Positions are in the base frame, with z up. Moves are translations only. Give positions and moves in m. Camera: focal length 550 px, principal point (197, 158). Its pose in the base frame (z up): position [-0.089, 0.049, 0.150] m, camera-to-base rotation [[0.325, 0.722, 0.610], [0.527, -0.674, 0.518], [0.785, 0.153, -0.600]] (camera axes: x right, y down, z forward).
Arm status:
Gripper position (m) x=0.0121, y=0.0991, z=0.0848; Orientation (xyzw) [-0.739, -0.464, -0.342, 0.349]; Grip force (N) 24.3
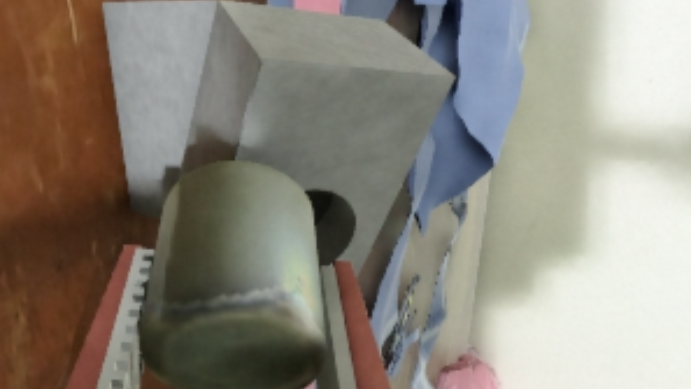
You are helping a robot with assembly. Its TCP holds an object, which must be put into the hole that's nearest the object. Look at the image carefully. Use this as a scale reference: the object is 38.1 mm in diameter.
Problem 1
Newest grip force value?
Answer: 24.3 N
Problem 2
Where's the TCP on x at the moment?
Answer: 0.0121
